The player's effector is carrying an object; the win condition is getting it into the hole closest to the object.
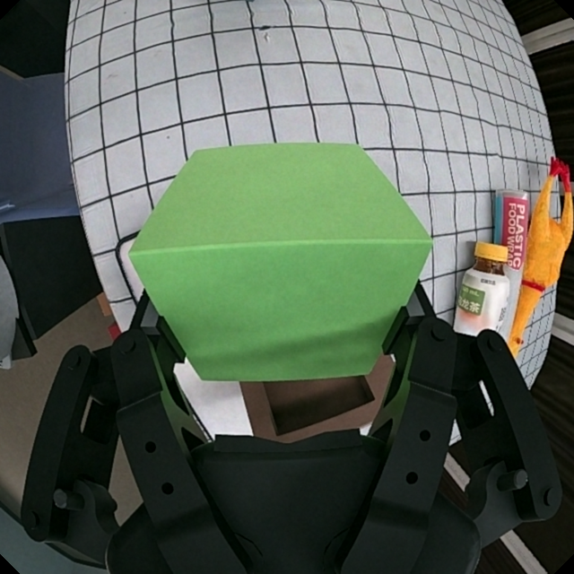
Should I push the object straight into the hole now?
No. Swing the object's back end 7° to the left and 4° toward the viewer, pivoting on its leading end. Roll it 15° anticlockwise, as seen from its back end. Shift the object 8.5 mm to the right and 3.4 mm toward the viewer. Then push it straight in.
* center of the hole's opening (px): (309,374)
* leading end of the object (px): (282,313)
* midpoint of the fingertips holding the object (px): (280,261)
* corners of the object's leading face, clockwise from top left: (219,266), (342,261), (369,374), (201,382)
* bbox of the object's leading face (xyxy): [201, 261, 369, 382]
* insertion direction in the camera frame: [0.12, 0.61, 0.79]
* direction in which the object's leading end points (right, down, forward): [0.01, 0.68, 0.74]
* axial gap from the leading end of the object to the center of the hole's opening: 85.8 mm
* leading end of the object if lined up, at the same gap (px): (301,315)
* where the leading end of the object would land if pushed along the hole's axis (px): (297,372)
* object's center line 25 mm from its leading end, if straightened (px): (274,281)
